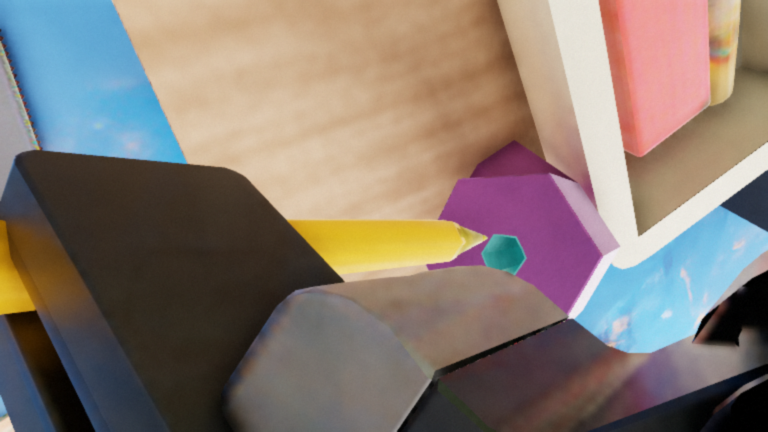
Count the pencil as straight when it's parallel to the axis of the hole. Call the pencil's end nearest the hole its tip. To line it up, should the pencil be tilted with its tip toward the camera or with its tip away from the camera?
Tilt it 8° with its tip away from the camera.
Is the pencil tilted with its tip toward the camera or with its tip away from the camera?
It's tilted 8° with its tip toward the camera.
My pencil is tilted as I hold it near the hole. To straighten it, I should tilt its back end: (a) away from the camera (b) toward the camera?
b
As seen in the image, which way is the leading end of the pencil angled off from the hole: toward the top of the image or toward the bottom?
bottom
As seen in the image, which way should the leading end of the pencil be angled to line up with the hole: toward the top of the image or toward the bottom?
top
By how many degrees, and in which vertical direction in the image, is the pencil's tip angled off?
2° down
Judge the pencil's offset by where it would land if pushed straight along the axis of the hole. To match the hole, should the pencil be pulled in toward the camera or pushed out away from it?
Pushed out
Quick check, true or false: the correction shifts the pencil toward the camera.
False
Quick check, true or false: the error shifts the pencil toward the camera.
True
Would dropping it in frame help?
Yes
